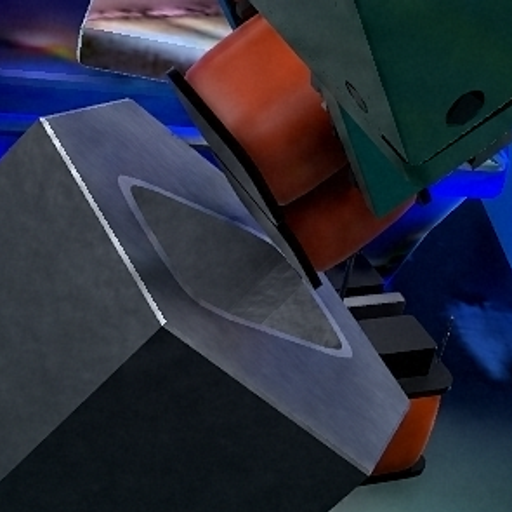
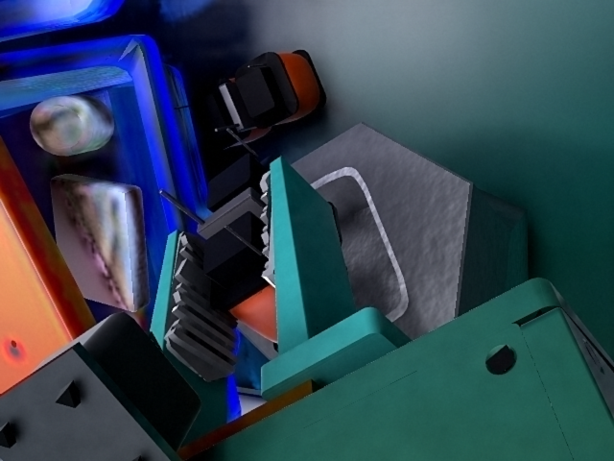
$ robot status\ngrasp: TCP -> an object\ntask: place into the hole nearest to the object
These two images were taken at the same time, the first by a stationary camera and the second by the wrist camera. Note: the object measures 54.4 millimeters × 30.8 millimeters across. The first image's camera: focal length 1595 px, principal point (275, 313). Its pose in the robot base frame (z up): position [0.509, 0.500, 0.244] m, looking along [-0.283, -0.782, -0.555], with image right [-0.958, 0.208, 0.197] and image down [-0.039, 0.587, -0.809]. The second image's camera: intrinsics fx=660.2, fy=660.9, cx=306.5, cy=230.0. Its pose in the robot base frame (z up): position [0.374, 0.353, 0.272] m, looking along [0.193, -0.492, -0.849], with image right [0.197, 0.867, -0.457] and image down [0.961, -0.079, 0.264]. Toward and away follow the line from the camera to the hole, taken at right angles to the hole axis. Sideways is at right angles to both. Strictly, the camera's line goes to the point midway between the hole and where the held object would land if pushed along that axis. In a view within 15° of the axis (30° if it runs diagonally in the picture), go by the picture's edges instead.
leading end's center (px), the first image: (242, 187)
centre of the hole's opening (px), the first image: (241, 270)
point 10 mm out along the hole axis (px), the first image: (277, 236)
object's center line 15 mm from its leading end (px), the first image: (305, 140)
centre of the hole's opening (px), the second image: (339, 253)
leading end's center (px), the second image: (308, 275)
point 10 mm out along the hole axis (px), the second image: (325, 245)
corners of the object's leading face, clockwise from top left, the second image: (271, 241), (335, 199), (355, 317), (278, 360)
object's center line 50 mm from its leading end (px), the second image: (198, 186)
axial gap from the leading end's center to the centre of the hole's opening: 12.4 mm
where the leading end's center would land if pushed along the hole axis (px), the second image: (326, 284)
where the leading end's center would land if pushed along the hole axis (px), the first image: (198, 230)
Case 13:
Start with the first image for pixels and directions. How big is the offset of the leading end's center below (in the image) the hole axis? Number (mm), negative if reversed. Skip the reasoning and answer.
-11.2
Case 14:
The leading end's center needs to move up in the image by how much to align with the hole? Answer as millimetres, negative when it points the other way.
-11.2
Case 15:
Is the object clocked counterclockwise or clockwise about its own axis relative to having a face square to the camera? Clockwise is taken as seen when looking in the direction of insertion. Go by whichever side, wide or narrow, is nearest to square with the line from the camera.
clockwise
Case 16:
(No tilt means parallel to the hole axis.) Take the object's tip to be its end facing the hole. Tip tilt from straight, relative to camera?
20° toward the camera.
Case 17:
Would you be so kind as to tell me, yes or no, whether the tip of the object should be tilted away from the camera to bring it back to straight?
Yes
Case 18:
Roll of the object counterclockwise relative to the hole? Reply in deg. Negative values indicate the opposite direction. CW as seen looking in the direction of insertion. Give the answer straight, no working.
0
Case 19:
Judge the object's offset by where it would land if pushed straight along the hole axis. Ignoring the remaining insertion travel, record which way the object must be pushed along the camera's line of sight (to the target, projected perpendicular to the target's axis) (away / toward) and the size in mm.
Away, 2.2 mm
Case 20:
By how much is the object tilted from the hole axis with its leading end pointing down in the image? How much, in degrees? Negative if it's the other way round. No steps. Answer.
-7
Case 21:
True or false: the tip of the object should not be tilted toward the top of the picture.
True
